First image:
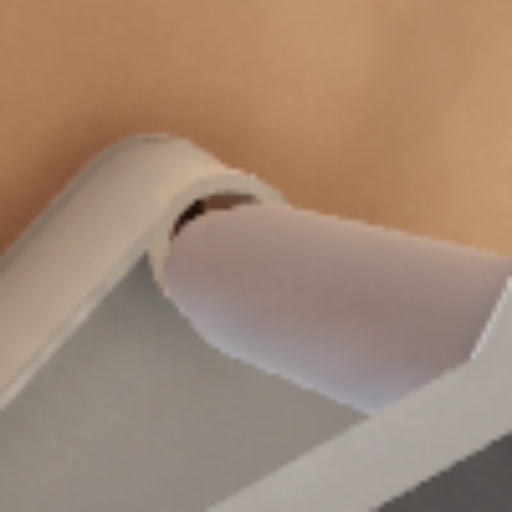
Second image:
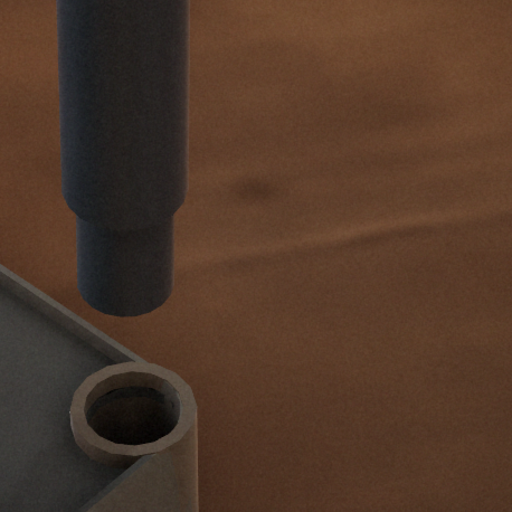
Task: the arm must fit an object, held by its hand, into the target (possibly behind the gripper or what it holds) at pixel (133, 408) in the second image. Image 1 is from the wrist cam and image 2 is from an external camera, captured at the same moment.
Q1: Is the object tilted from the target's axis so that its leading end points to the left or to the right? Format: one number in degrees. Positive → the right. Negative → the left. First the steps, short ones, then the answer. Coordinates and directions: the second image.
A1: Leading end at (125, 280)
30 mm back along its center line: (124, 116)
If it were straight, that would be at (119, 110)
The difference has a component of 4.0 px to the right
At about 8.15 px/mm, that's 4.0 / 8.15 = 0.5 mm
Its tail end leans asin(0.5 / 30) = 1° that way, so its leading end points to the left
Answer: -1

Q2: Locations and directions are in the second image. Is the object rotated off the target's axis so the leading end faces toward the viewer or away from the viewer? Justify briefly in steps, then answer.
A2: If it were straight, the object would be seen about 44° from end-on
It's seen about 42° from end-on
Its tail end leans 44 - 42 = 2° toward the viewer, so its leading end points away from the viewer
Answer: Away

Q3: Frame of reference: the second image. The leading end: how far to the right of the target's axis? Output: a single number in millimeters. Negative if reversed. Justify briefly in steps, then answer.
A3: Leading end at (125, 280), target at (133, 408)
Gap along the axis ≈ 20.2 mm
Pushed straight in, it lands at (129, 386)
Its miss has a component of 3.5 px to the left
Scale that way ≈ 7.57 px/mm
Offset = 3.5 / 7.57 = 0.5 mm
Answer: -0.5

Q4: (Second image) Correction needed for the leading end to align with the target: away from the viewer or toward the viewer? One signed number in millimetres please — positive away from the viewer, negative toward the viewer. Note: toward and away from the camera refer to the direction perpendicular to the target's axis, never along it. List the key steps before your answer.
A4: Leading end at (125, 280), target at (133, 408)
Gap along the axis ≈ 20.2 mm
Pushed straight in, it lands at (129, 386)
Its miss has a component of 21.8 px away from the viewer
Scale that way ≈ 5.61 px/mm
Offset = 21.8 / 5.61 = 3.9 mm
Answer: -3.9
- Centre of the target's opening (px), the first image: (228, 247)
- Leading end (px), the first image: (223, 268)
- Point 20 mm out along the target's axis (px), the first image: (259, 261)
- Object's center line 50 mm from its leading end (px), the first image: (331, 303)
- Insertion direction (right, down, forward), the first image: [-0.38, 0.02, 0.92]
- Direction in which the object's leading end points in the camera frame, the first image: [-0.41, 0.03, 0.91]
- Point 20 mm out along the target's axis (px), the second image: (130, 303)
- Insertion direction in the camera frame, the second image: [0.03, 0.71, 0.70]
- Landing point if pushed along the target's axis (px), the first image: (193, 253)
